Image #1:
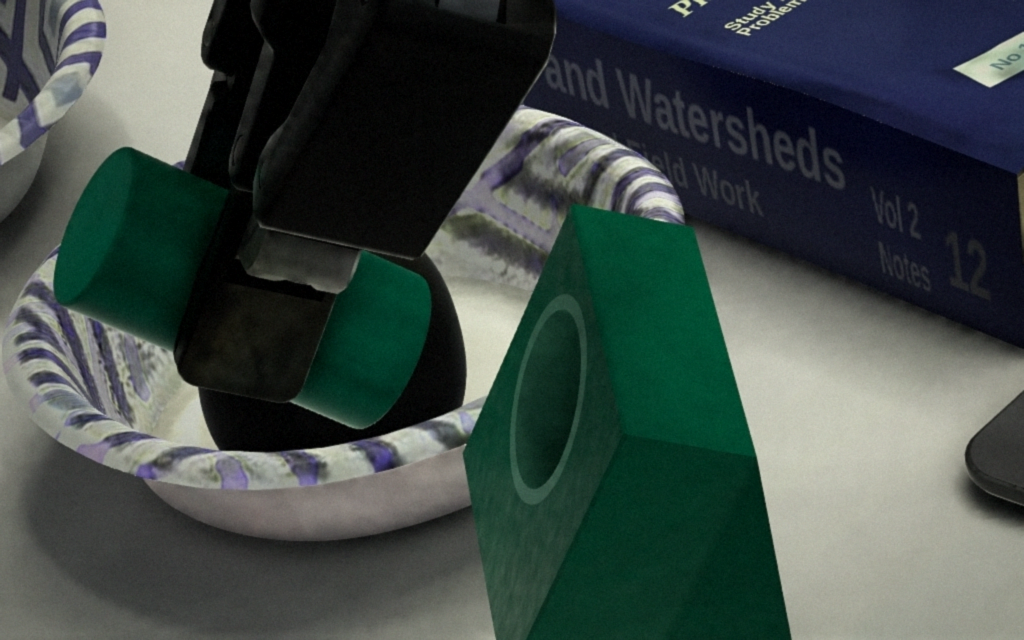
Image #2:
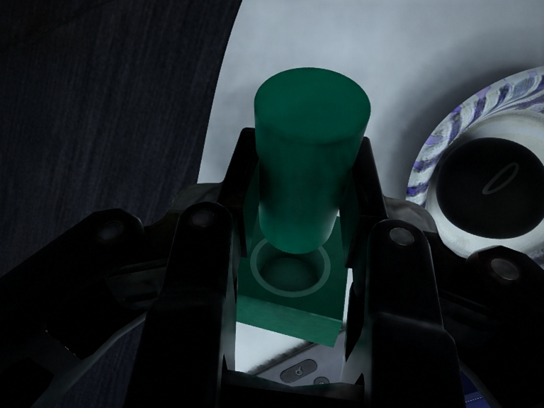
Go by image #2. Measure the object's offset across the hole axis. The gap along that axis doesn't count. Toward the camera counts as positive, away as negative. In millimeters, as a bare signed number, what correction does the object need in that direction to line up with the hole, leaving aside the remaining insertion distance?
-3
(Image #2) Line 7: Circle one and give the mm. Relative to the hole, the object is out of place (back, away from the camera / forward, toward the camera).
Forward, toward the camera, 3 mm
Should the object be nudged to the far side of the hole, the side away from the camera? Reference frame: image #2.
Yes
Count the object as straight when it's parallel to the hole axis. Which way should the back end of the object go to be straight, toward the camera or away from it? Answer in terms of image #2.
Away from the camera, by 14°.
